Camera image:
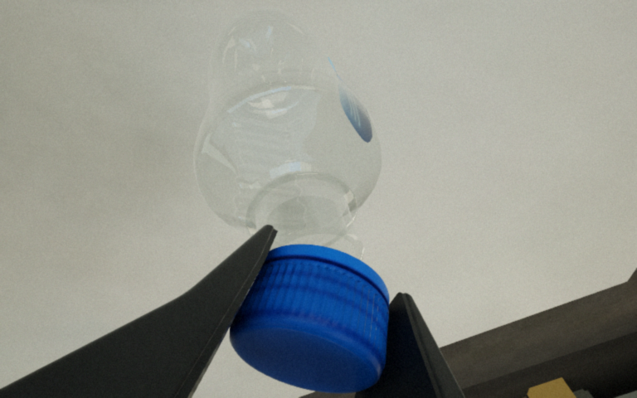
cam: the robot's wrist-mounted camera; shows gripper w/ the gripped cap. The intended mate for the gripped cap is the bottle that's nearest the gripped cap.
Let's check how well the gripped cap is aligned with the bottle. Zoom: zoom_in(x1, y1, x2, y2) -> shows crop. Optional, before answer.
zoom_in(250, 168, 480, 398)
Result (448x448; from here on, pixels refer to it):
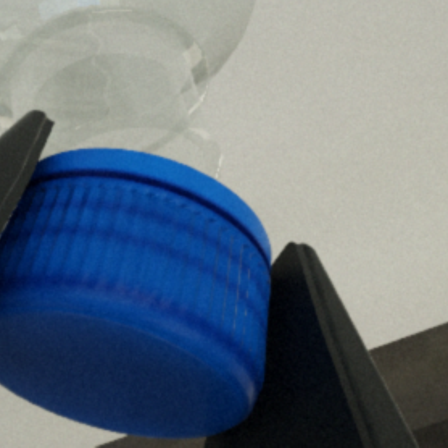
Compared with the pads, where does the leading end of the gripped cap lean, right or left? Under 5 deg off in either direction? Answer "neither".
neither
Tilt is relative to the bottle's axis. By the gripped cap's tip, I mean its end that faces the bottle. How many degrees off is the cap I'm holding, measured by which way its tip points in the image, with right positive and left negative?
22.9°
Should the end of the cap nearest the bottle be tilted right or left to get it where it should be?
left
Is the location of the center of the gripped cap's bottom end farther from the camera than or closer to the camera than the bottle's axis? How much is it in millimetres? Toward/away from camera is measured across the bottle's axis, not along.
Closer, 0.4 mm
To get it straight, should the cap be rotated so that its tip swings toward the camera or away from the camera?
Toward the camera
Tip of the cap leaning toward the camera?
No
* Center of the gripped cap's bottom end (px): (135, 237)
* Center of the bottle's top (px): (124, 186)
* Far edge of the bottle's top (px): (135, 239)
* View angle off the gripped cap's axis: 58.3 deg
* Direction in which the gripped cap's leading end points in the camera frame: [0.21, -0.64, 0.74]
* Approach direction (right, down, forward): [-0.19, -0.66, 0.72]
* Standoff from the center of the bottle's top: 7.7 mm
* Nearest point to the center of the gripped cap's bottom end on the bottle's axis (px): (135, 239)
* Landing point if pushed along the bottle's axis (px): (123, 184)
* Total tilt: 23.3 deg
